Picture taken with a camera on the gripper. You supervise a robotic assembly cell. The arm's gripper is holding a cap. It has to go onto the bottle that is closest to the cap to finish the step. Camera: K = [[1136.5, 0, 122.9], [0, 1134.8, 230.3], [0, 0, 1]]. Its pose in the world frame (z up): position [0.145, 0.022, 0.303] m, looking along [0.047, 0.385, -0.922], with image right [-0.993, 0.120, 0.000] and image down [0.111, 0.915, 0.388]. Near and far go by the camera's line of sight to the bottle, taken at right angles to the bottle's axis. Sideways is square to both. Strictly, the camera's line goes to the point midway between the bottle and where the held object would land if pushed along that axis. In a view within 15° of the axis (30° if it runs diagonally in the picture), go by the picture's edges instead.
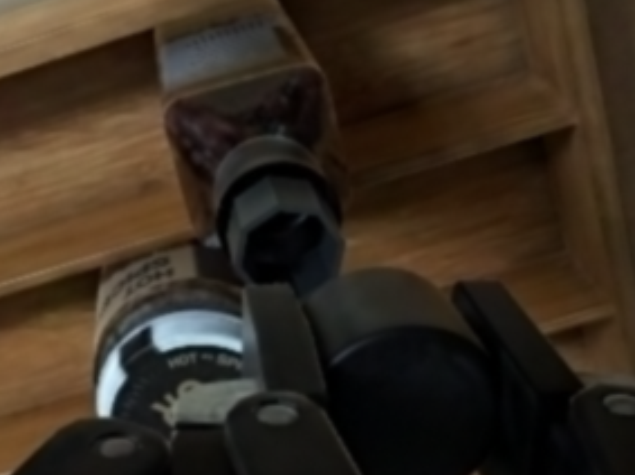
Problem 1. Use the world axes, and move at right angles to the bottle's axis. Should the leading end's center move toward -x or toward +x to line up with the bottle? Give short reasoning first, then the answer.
Move to the right ≈ -7.8 mm, along [-0.96, -0.26, 0.00]
Move further from the camera ≈ 4.3 mm, along [-0.26, 0.96, 0.00]
x: -7.8 × -0.96 + 4.3 × -0.26 = 6.4 mm
Final answer: +x
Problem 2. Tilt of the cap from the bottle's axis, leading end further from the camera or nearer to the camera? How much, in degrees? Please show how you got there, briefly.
If it were straight, the cap would be seen about 31° from end-on
It's seen about 31° from end-on
Its tail end leans 31 - 31 = 0°
Final answer: 0 degrees
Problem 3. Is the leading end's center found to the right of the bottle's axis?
Yes
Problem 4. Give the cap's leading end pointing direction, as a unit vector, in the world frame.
[0.01, 0.01, -1.00]
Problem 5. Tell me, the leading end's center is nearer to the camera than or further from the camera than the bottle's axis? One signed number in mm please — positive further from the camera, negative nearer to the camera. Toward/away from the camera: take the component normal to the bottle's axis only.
-4.3
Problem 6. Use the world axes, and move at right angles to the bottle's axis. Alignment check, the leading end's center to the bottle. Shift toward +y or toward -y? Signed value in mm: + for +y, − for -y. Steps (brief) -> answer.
Move to the right ≈ -7.8 mm, along [-0.96, -0.26, 0.00]
Move further from the camera ≈ 4.3 mm, along [-0.26, 0.96, 0.00]
y: -7.8 × -0.26 + 4.3 × 0.96 = 6.2 mm
Final answer: +6.2
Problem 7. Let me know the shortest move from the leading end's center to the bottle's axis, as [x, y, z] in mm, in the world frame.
[6.4, 6.2, 0.0]
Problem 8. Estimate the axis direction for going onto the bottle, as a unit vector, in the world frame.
[0.00, 0.00, -1.00]
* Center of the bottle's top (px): (289, 255)
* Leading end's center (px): (374, 346)
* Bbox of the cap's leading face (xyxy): [287, 266, 461, 420]
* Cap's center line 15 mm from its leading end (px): (397, 397)
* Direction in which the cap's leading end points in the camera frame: [-0.01, -0.38, 0.93]
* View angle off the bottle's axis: 25 degrees
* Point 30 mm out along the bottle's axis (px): (314, 328)
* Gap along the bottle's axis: 48.6 mm
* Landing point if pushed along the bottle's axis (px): (321, 222)
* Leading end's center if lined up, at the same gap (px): (333, 386)
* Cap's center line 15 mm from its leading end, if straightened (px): (396, 398)
